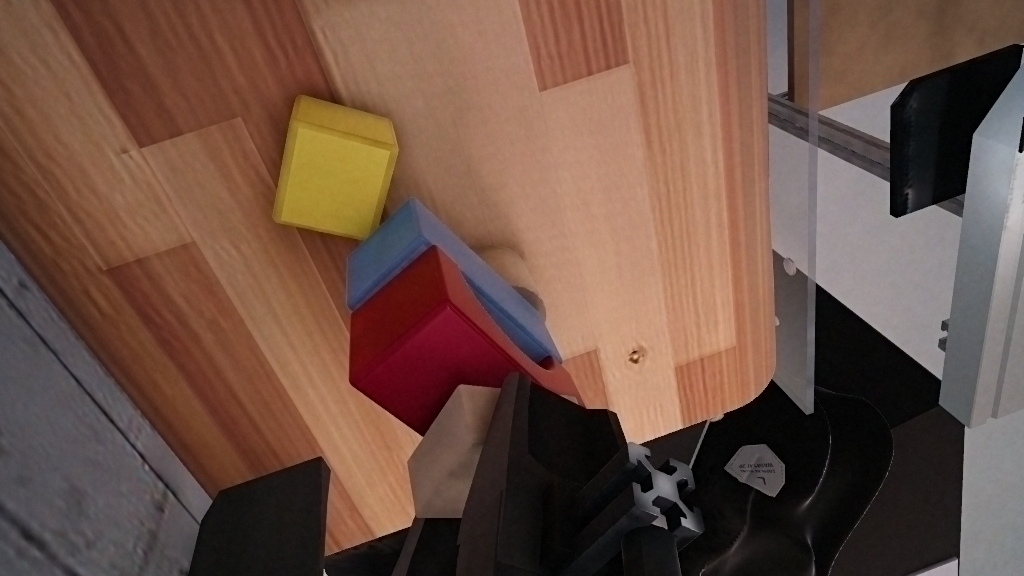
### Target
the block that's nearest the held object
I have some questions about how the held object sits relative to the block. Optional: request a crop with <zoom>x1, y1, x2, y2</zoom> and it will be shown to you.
<zoom>180, 80, 660, 560</zoom>
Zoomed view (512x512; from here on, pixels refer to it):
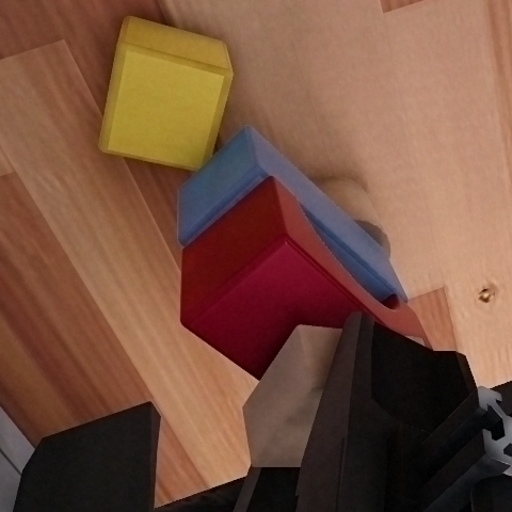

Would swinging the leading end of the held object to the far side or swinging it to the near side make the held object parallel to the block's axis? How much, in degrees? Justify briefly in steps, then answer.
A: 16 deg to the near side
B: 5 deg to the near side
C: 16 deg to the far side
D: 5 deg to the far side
Leading end at (331, 371)
10 mm back along its center line: (343, 414)
If it were straight, that would be at (341, 406)
The difference has a component of 9.4 px to the far side
At about 3.52 px/mm, that's 9.4 / 3.52 = 2.7 mm
Its back end leans asin(2.7 / 10) = 16° that way, so its leading end points to the near side
Answer: C

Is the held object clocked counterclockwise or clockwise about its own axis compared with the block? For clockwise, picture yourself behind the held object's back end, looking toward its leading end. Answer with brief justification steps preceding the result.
Across its leading end, its midline runs from (267, 367) to (389, 375)
Matched to the block, that would run from (288, 348) to (369, 392)
So it's rolled about 27° counterclockwise
Answer: Counterclockwise

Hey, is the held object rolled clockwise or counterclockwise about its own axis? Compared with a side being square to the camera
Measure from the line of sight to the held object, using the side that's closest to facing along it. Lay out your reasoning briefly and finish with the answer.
Across its leading end, its midline runs from (267, 367) to (389, 375)
Square to the camera, that would run from (263, 392) to (398, 351)
So it's rolled about 35° clockwise
Answer: Clockwise

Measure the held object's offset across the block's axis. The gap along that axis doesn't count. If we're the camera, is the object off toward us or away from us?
toward us

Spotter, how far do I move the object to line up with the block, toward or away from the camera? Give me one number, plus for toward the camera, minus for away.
-1.6 mm
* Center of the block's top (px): (327, 358)
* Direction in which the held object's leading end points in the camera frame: [-0.26, -0.70, 0.67]
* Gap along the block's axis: 6.0 mm
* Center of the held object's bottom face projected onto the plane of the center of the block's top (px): (326, 353)
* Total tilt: 15 deg
